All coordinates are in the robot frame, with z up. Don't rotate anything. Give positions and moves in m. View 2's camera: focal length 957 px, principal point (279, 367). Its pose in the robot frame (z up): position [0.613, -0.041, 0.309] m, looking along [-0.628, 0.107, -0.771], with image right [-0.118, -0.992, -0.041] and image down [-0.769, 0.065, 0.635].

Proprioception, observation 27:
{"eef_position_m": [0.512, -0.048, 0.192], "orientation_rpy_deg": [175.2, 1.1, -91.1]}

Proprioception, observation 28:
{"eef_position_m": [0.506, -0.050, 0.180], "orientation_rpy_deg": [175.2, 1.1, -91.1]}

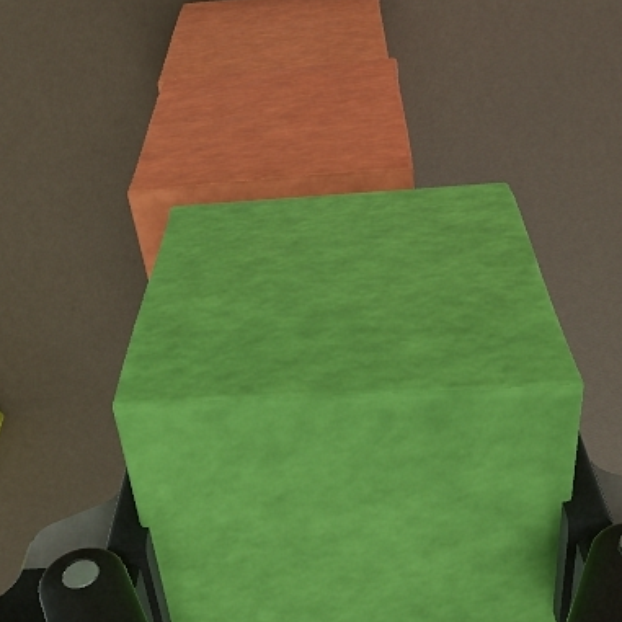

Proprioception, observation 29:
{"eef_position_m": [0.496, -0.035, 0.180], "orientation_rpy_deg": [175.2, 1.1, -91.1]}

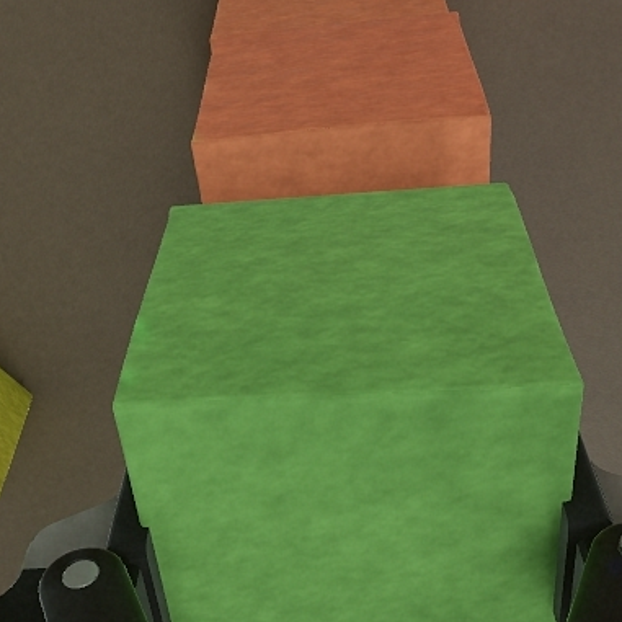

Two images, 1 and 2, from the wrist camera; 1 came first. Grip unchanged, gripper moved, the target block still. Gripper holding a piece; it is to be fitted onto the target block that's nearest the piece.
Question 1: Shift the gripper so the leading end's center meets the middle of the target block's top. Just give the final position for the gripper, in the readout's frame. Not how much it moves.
[0.496, -0.036, 0.151]

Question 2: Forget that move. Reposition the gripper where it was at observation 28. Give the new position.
[0.506, -0.050, 0.180]

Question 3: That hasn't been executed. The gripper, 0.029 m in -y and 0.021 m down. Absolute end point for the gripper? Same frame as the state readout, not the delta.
[0.496, -0.064, 0.159]
